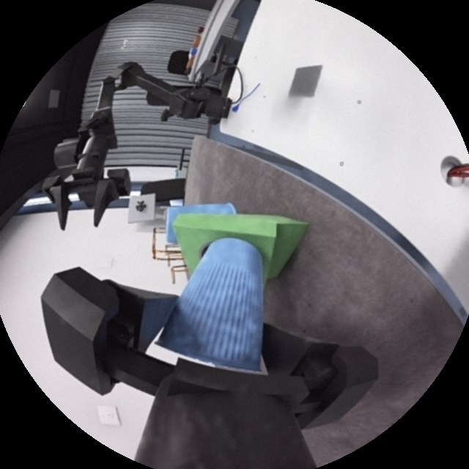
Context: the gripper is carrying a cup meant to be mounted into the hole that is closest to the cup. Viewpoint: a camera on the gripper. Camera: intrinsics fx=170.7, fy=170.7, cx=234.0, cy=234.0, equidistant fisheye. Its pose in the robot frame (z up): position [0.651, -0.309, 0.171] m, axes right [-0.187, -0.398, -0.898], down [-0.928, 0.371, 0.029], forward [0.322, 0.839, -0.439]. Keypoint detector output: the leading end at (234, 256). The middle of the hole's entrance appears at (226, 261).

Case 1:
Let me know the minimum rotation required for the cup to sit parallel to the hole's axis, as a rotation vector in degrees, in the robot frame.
[0, 0, 0]
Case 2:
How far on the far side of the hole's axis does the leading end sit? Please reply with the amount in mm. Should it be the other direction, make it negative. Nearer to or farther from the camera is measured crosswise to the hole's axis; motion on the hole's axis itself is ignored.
-22.4
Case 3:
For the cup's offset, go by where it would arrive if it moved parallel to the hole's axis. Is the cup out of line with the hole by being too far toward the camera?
Yes
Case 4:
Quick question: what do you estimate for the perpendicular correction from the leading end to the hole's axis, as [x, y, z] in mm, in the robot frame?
[-5.3, 22.7, 2.7]
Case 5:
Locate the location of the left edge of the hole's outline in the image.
(201, 254)
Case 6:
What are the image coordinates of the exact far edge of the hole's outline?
(223, 274)
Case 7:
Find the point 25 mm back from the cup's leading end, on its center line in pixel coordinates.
(229, 276)
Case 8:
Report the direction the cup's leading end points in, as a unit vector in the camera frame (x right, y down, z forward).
[0.20, -0.69, 0.70]
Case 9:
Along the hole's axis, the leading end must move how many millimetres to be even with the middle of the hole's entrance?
6.7 mm
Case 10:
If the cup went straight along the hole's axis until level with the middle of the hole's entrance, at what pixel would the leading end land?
(236, 251)
